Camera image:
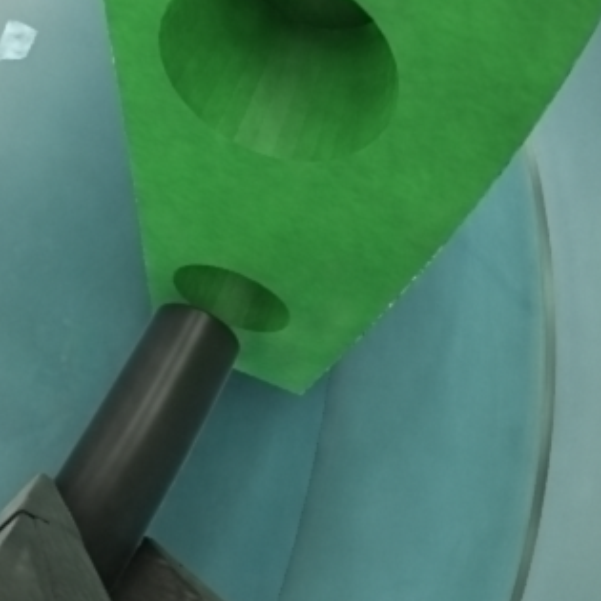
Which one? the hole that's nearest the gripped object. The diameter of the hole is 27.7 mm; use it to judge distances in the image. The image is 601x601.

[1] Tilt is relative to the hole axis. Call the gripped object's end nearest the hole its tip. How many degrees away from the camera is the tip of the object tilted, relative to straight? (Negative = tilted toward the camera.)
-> 7°

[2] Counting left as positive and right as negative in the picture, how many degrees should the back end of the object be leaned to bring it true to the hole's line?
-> -3°

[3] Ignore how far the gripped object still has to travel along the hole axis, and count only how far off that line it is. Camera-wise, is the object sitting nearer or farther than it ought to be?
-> farther

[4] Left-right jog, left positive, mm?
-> -4.1 mm
